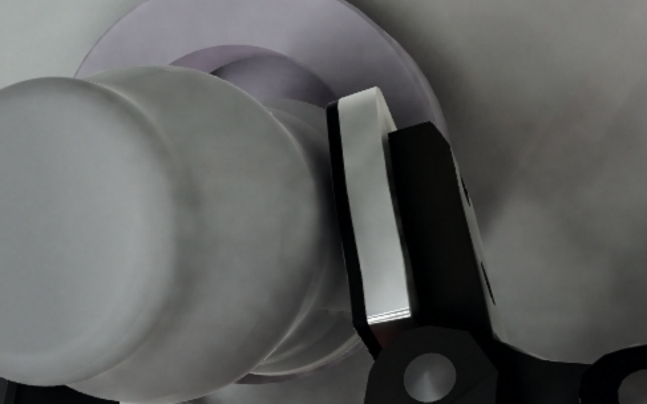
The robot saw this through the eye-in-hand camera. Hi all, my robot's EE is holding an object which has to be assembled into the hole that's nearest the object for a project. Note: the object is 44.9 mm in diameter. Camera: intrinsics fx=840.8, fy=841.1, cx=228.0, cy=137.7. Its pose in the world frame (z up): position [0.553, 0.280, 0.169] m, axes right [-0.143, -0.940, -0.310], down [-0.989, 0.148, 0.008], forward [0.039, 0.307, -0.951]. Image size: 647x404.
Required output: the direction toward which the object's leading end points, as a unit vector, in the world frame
[-0.13, -0.03, -0.99]
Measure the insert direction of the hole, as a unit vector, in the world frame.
[0.00, 0.00, -1.00]
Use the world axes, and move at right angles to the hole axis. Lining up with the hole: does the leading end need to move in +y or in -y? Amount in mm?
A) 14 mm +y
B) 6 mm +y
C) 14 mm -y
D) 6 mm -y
B
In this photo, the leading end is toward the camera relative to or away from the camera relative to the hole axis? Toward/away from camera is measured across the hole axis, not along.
Toward
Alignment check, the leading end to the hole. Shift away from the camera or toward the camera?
Away
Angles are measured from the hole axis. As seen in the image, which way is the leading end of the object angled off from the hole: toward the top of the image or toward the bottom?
bottom
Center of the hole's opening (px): (231, 178)
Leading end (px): (267, 233)
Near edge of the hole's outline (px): (358, 139)
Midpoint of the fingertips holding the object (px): (218, 172)
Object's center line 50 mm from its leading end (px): (127, 230)
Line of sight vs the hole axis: 18°
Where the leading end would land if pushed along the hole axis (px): (274, 231)
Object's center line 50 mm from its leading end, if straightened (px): (144, 287)
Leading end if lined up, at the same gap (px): (223, 179)
